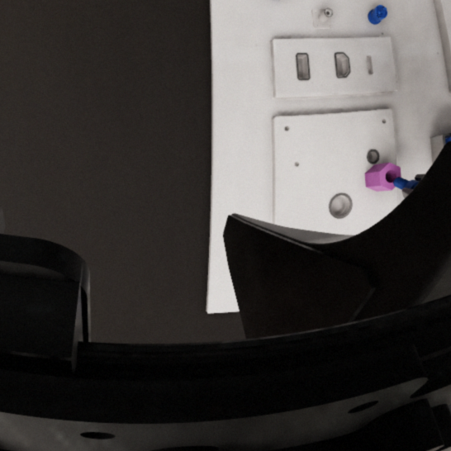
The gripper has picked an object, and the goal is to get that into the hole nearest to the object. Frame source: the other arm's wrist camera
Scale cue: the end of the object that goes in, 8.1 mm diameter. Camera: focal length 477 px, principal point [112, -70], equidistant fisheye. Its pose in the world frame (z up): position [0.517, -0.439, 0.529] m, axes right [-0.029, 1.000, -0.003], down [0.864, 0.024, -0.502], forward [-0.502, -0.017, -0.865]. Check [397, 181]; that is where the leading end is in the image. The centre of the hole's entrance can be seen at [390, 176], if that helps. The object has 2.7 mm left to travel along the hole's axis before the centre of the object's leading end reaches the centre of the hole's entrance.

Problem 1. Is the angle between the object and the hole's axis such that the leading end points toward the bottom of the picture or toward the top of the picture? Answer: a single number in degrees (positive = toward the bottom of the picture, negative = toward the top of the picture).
-16
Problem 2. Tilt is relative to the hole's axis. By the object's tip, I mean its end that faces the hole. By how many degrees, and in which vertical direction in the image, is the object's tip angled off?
16° up
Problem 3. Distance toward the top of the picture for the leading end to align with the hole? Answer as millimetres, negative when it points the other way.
5.0
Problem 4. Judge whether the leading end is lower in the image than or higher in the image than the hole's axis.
lower
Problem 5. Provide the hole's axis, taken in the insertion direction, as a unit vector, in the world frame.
[0.00, 0.00, -1.00]
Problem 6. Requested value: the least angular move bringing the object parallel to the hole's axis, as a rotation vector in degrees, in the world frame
[-1, -16, 0]
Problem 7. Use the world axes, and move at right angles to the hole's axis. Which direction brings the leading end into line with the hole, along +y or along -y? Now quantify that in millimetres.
4.1 mm -y
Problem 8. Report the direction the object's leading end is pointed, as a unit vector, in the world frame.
[-0.28, 0.01, -0.96]
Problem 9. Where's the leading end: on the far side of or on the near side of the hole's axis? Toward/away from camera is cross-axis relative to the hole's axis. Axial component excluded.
far side
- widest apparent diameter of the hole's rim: 13 px
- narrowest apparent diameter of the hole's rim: 11 px
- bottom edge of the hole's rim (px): [390, 182]
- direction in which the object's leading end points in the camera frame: [0.02, 0.24, 0.97]
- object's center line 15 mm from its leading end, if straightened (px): [407, 180]
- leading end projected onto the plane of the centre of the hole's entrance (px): [395, 182]
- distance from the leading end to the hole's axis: 6.6 mm
